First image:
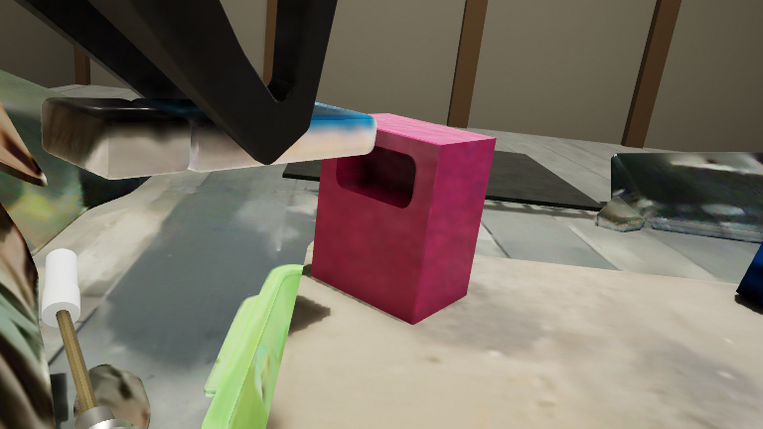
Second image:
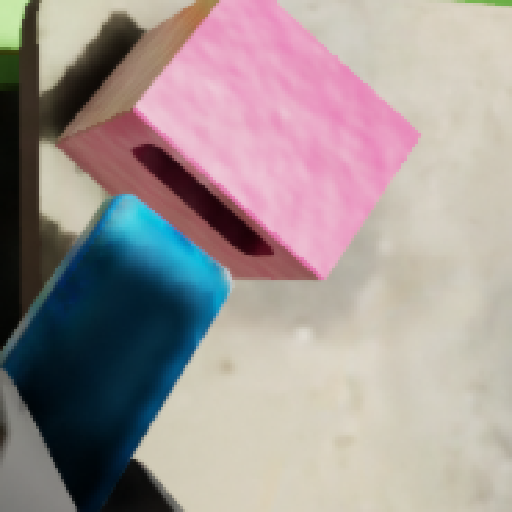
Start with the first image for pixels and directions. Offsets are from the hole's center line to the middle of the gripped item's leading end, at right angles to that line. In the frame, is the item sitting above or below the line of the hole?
Above
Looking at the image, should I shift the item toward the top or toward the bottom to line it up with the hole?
Shift it toward the bottom of the image.
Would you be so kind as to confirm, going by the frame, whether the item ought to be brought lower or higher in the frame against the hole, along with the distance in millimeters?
Lower, 14.1 mm
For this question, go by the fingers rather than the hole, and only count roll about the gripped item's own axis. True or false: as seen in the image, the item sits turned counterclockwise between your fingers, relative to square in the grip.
True
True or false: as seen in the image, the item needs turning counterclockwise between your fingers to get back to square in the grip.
False
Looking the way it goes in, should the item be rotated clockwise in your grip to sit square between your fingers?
Yes
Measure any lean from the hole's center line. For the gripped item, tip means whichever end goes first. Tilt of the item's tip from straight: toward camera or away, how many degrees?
Away, 4°
